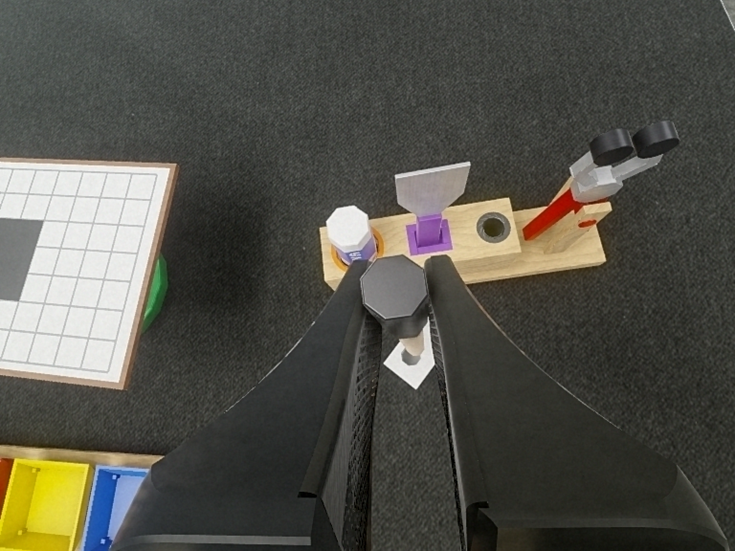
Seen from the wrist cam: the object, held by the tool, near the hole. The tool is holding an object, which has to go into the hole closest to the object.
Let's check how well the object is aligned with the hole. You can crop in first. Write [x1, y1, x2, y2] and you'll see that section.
[370, 290, 470, 390]
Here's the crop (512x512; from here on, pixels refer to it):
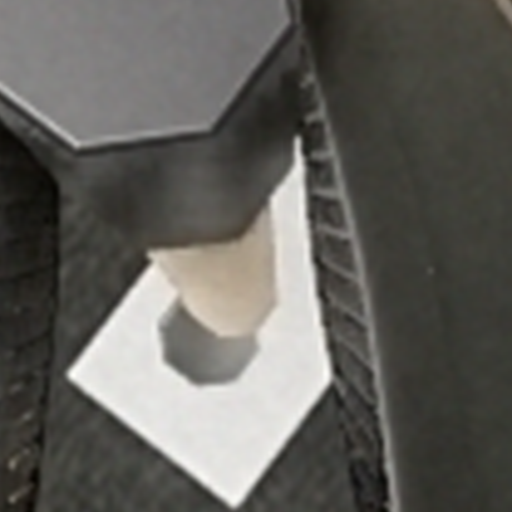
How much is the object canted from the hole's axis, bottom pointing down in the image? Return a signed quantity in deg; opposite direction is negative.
0
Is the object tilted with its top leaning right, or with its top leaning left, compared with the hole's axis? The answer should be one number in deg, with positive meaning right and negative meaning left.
-1
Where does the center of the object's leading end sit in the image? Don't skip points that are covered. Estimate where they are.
(233, 292)
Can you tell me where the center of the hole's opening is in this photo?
(208, 335)
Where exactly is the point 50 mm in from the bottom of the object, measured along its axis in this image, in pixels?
(220, 254)
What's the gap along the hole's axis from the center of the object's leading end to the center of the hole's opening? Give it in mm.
Unclear when looking along the axis: roughly 15 to 43 mm. A side view would settle it.
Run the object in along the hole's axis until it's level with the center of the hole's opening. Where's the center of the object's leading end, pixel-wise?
(234, 308)
